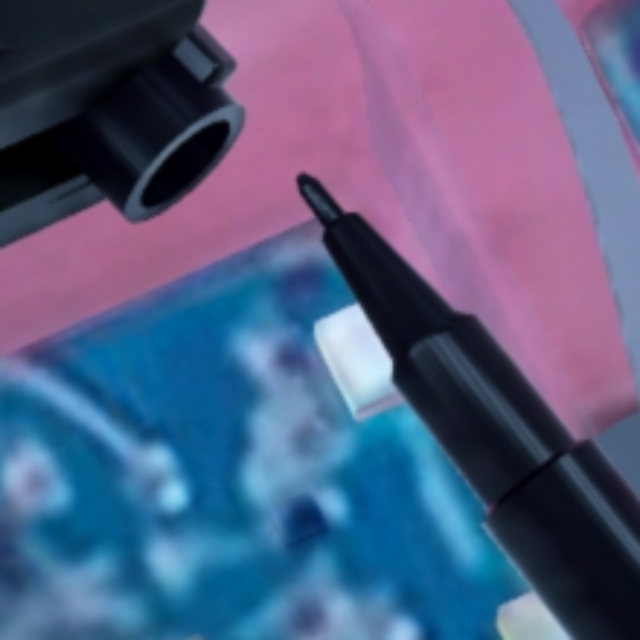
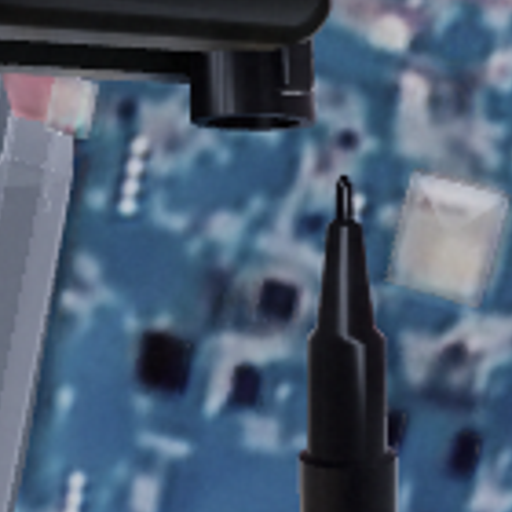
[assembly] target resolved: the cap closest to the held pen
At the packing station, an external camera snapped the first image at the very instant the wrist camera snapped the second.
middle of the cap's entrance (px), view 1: (184, 163)
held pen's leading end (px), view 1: (299, 174)
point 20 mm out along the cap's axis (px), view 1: (380, 371)
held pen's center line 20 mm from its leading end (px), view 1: (478, 406)
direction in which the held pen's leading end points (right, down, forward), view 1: [-0.61, -0.79, 0.10]
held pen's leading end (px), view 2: (343, 174)
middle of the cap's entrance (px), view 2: (253, 122)
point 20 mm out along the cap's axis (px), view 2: (255, 351)
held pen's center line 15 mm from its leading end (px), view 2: (345, 337)
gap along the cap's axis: 4 mm
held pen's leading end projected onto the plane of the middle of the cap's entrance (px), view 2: (343, 127)
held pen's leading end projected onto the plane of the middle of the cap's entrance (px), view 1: (259, 133)
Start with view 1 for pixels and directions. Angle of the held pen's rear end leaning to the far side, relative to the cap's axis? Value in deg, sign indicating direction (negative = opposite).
+10
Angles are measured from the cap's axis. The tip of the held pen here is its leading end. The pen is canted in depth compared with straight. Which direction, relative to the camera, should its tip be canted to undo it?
Away from the camera
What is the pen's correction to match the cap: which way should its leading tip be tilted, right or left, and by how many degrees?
Left, 6 degrees
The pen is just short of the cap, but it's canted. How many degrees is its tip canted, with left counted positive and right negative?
-6°
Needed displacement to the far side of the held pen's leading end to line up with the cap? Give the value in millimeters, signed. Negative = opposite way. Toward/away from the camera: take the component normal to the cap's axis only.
-7
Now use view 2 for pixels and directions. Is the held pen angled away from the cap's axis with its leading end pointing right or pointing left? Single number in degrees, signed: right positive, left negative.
-1
